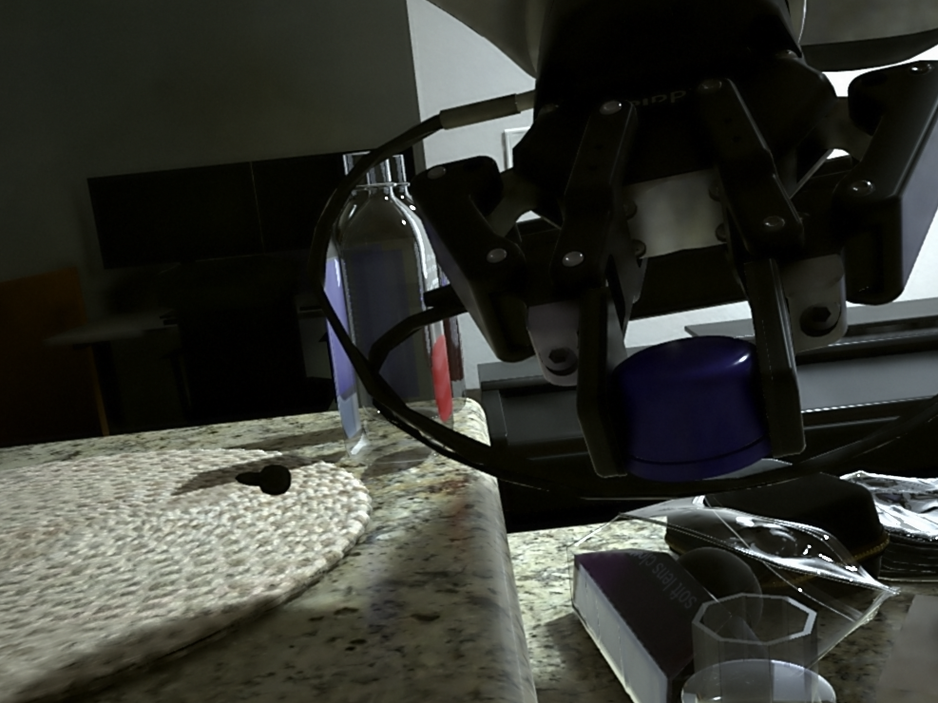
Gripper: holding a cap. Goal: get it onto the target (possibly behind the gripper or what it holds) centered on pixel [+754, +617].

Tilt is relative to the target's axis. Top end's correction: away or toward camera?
away
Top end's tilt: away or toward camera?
toward
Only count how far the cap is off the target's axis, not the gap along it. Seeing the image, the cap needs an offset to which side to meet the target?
The right
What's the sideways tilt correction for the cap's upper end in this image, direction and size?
Right, 6°
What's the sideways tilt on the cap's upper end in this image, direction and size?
Left, 6°
